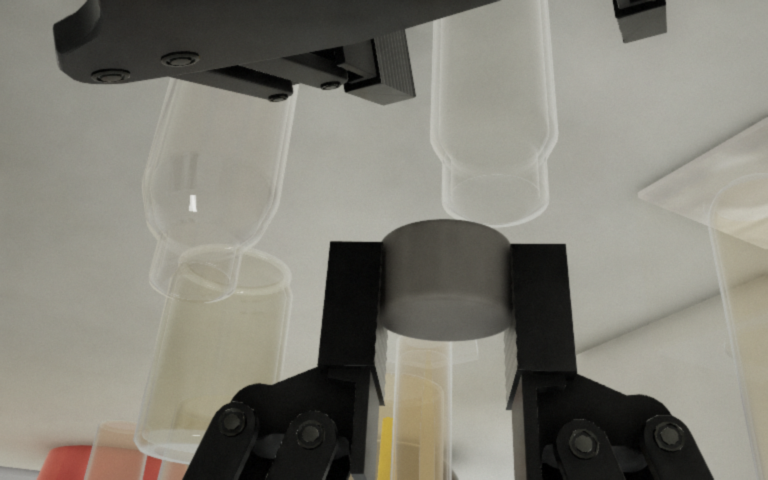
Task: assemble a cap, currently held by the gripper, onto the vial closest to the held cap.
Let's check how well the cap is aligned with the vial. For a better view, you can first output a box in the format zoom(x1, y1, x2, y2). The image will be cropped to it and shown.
zoom(300, 90, 590, 380)
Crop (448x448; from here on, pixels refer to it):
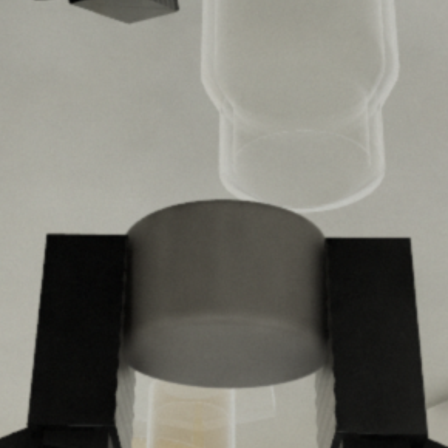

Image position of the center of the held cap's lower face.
(224, 243)

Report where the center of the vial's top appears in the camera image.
(302, 185)

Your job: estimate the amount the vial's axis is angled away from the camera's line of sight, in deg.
59.1°

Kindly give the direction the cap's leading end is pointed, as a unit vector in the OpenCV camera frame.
[0.05, -0.90, 0.43]

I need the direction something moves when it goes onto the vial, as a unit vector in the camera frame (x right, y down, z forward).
[0.05, -0.88, 0.47]

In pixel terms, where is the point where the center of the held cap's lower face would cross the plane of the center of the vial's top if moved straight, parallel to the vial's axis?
(224, 202)

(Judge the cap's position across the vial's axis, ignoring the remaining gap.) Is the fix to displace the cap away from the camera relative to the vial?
No

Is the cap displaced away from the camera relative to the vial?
Yes

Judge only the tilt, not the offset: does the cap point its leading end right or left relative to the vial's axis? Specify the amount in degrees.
Right, 0.3°

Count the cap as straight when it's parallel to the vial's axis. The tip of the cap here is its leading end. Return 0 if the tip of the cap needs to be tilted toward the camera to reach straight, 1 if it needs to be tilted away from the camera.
1

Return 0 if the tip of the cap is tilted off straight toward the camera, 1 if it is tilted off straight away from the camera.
0

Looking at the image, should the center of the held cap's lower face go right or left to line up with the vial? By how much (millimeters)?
Right, 7.8 mm

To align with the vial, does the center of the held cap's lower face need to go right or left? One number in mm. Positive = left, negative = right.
-7.8
